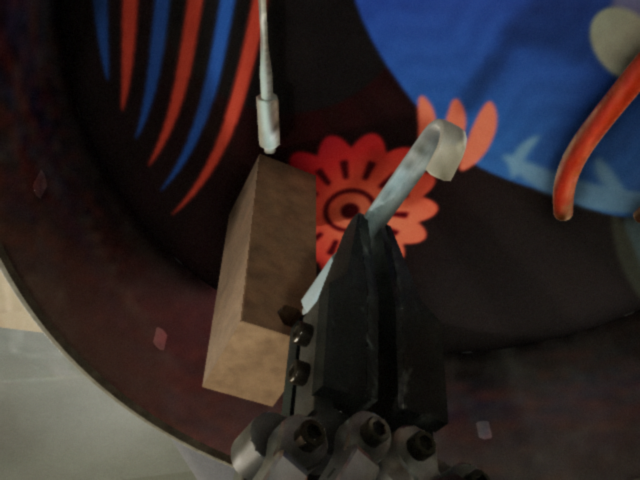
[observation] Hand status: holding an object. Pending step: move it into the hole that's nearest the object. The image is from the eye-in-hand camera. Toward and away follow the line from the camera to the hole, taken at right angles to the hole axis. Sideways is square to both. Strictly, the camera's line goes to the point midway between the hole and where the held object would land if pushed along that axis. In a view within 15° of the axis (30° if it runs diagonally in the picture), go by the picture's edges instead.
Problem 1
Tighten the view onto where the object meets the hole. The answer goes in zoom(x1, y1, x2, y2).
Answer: zoom(240, 270, 350, 380)
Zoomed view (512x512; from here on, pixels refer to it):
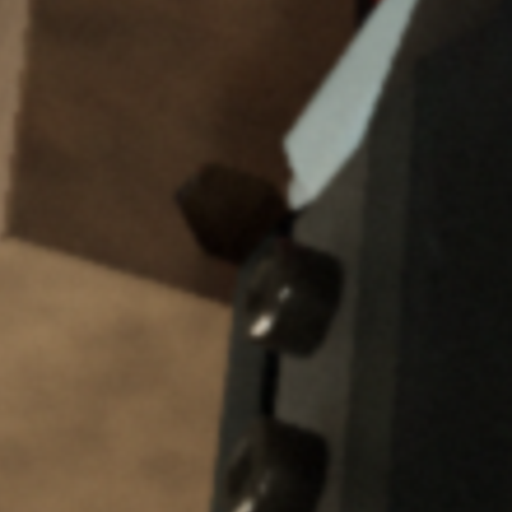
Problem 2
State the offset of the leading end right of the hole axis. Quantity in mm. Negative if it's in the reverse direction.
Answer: +3.8
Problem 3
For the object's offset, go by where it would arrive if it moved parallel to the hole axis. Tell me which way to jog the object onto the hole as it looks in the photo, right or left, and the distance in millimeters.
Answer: Left, 3.8 millimeters
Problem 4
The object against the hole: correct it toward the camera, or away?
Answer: away
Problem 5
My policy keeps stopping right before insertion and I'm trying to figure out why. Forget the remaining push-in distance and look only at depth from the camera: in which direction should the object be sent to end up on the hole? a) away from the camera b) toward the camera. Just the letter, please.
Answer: a
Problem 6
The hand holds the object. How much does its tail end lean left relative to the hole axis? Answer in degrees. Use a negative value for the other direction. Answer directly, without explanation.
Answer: -1.4
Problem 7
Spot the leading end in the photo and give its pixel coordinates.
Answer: (315, 207)
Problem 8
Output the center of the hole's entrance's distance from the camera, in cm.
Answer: 21.1 cm
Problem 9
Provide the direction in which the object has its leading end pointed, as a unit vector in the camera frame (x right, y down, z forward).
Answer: [-0.46, 0.68, 0.57]
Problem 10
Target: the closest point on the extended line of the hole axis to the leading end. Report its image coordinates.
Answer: (294, 132)
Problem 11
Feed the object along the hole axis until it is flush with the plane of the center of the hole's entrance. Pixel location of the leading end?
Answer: (258, 291)
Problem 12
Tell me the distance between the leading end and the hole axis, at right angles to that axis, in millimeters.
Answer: 6.2 mm
